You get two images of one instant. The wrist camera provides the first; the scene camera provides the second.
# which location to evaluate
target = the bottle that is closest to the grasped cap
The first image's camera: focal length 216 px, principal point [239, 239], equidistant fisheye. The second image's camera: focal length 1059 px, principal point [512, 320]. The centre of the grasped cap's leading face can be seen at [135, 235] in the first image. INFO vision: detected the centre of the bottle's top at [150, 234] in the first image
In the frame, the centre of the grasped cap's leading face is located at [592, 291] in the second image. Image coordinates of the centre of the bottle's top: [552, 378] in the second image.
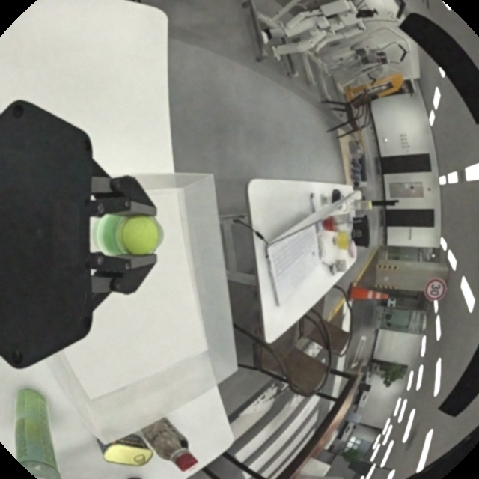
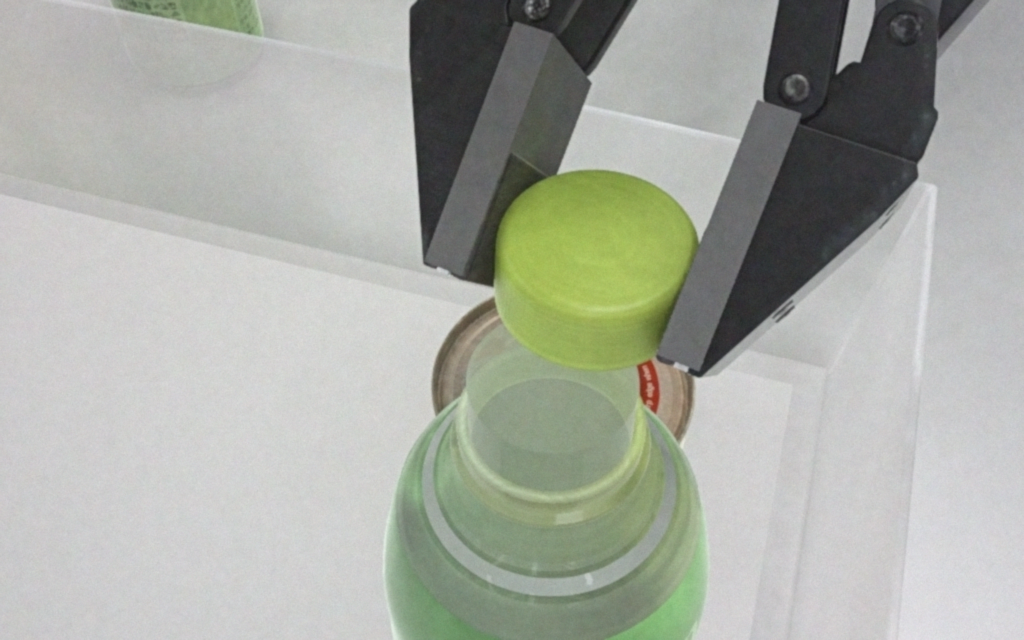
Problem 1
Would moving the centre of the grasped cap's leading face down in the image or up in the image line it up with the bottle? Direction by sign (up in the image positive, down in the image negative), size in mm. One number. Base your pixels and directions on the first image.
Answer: 1
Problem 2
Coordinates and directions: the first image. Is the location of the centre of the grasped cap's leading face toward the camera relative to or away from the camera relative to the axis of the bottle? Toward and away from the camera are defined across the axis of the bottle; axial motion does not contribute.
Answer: toward
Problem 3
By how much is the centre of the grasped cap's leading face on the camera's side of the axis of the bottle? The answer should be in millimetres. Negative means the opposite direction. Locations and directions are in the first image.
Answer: 14
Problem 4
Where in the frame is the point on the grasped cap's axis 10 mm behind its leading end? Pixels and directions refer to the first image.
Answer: [139, 235]
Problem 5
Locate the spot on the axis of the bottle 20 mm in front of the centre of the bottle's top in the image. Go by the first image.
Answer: [160, 235]
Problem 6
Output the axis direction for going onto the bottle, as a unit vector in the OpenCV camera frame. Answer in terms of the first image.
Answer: [-0.72, -0.03, 0.70]
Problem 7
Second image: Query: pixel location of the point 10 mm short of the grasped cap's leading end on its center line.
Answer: [597, 246]
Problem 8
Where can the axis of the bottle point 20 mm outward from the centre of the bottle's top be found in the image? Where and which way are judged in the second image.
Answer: [555, 291]
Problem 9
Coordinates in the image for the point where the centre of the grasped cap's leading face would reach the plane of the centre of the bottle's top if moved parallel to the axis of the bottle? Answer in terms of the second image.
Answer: [591, 310]
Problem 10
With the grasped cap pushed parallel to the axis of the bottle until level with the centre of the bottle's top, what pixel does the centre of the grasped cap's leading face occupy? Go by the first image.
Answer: [133, 235]
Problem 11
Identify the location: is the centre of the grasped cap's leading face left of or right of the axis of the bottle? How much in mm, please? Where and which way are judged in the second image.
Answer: right, 5 mm
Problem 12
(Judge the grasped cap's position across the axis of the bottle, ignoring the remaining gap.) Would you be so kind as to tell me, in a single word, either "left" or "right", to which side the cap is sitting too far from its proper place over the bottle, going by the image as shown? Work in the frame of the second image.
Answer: right
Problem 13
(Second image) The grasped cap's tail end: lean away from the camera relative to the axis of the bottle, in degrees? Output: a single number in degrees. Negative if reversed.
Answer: -0.1
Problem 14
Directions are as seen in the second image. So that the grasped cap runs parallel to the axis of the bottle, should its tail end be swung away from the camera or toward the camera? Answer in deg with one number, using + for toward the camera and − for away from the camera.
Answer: -0.1
